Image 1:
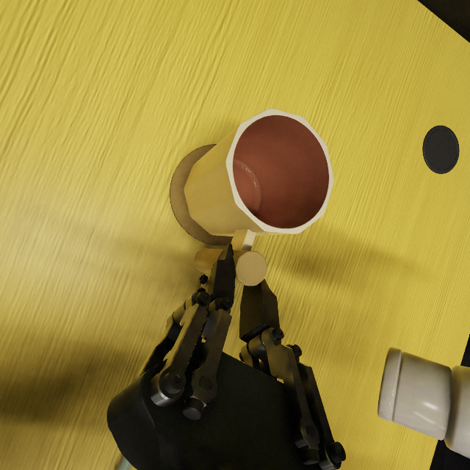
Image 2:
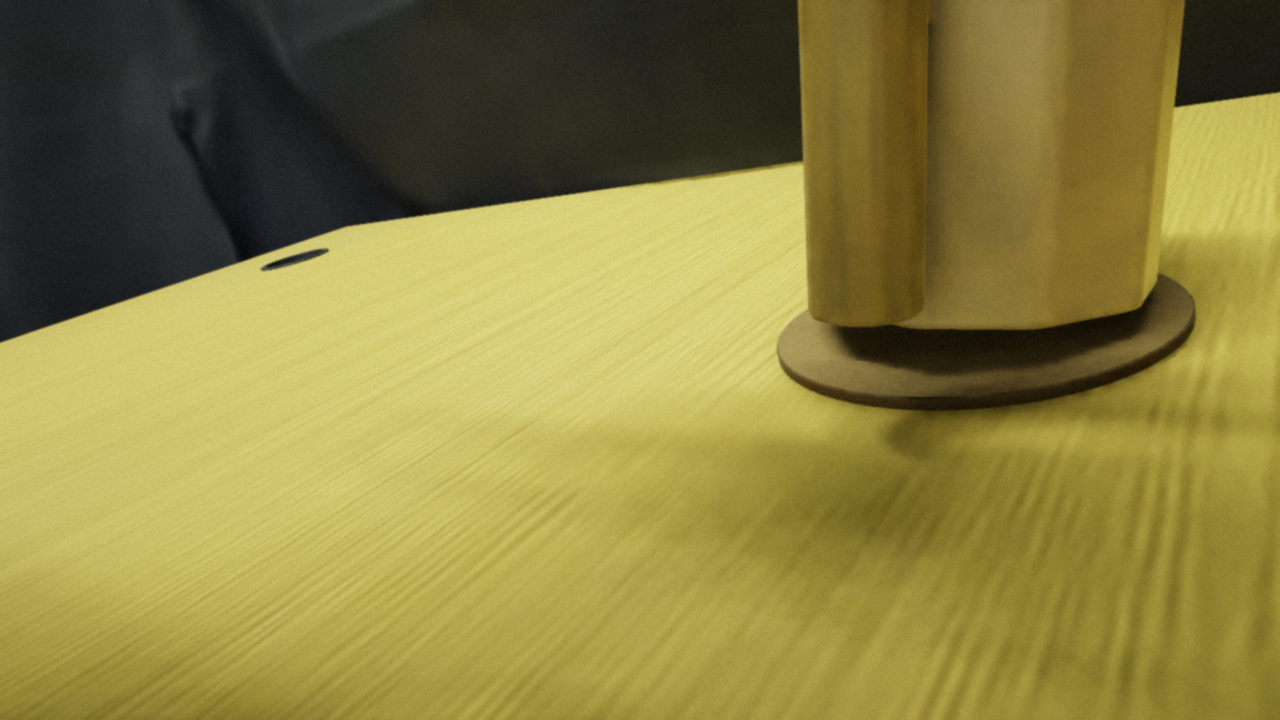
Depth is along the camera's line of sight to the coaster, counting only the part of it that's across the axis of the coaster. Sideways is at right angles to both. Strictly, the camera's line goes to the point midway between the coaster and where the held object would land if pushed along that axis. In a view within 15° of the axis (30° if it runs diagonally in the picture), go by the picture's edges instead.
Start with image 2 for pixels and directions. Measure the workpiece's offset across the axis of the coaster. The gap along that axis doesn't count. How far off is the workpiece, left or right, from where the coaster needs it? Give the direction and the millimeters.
2.2 mm right
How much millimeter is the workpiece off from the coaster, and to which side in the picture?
2.2 mm to the right
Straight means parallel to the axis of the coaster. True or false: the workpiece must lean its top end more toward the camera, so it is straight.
True
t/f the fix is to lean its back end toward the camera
true
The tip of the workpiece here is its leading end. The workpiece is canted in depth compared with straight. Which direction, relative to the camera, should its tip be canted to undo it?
Away from the camera
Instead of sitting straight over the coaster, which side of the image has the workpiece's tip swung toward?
Left
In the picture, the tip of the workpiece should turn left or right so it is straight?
right
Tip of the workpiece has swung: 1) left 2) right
1
